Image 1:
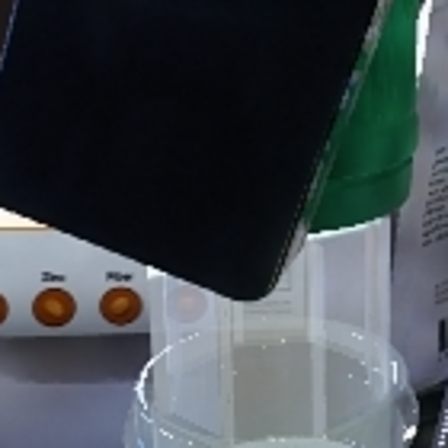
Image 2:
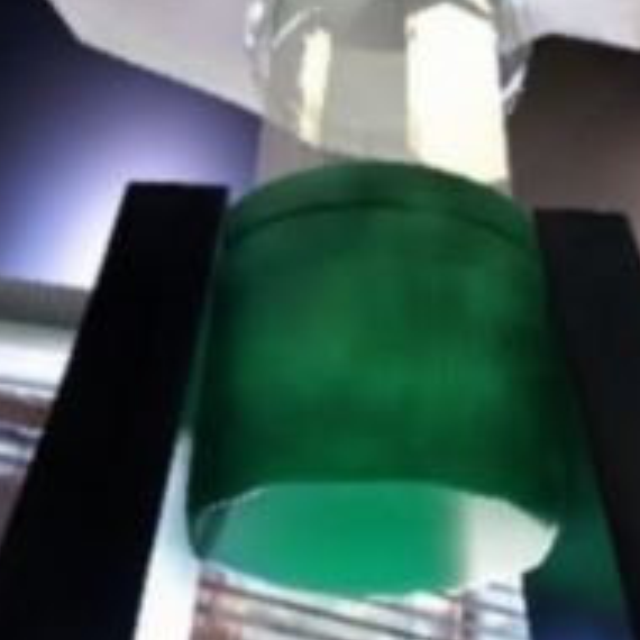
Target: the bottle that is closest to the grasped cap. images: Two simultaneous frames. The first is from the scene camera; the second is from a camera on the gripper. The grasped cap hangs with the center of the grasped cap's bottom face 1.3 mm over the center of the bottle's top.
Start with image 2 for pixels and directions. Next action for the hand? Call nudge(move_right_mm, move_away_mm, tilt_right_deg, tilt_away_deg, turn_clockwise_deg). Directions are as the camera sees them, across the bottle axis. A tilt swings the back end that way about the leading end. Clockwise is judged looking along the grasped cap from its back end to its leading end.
nudge(0.7, -0.7, 0, 1, 0)
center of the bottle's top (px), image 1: (271, 206)
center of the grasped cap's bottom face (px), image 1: (263, 189)
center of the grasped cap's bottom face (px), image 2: (377, 257)
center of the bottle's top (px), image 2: (386, 236)
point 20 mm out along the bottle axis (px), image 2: (383, 509)
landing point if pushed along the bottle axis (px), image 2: (377, 241)
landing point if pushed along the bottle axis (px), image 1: (264, 204)
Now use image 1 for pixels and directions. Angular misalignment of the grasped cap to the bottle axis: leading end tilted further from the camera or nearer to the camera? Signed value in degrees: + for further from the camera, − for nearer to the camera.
-0.2
